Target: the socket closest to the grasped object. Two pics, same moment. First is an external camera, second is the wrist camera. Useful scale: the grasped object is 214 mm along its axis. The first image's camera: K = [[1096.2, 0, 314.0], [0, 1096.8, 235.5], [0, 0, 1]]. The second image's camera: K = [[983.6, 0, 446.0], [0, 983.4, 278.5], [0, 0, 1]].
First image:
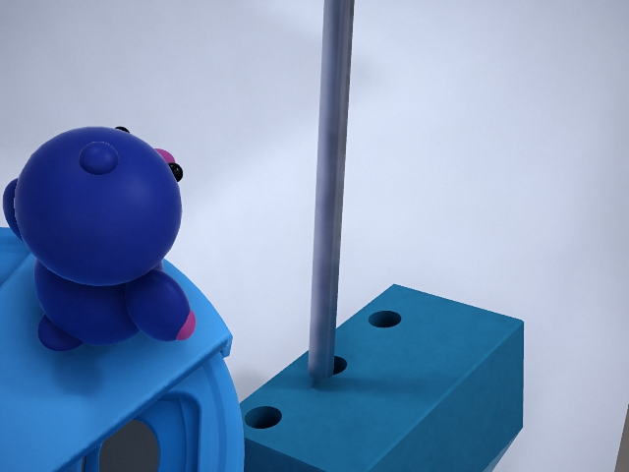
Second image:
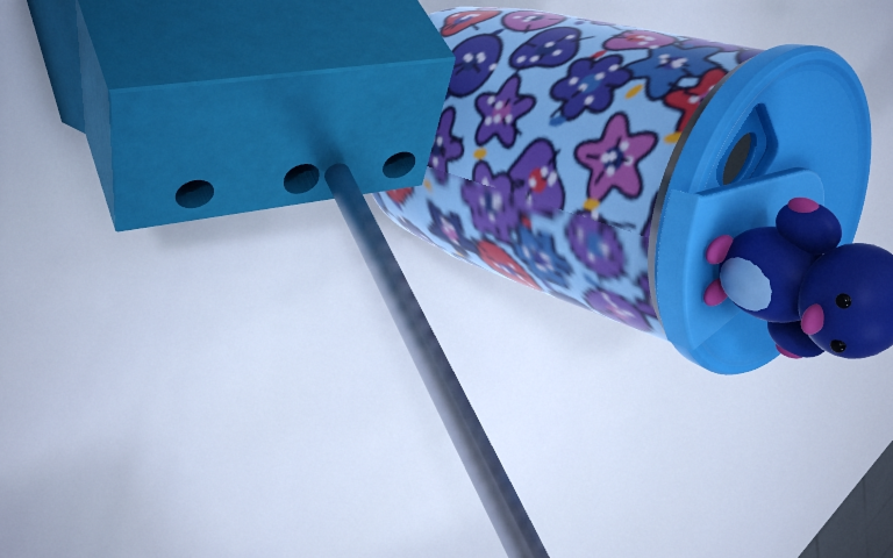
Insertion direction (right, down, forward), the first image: [0.08, 0.89, 0.44]
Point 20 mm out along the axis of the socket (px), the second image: (331, 241)
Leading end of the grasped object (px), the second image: (336, 173)
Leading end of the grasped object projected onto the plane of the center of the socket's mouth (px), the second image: (332, 164)

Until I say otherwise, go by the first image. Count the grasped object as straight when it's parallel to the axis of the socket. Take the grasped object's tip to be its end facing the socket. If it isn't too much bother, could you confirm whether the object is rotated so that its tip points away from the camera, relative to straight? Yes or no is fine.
Yes

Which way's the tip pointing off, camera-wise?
Away from the camera.
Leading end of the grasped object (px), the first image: (320, 372)
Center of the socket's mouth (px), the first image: (327, 365)
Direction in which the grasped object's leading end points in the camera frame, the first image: [-0.07, 0.87, 0.48]
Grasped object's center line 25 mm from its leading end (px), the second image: (372, 241)

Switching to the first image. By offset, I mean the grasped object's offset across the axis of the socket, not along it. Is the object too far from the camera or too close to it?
Too close to the camera, by 7.5 mm.

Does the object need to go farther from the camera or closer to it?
Farther from the camera, by 7.5 mm.
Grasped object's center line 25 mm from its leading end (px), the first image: (329, 279)
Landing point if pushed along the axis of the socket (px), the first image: (321, 383)

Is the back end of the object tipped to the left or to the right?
right
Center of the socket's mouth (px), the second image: (301, 179)
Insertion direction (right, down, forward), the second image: [-0.40, -0.74, 0.54]
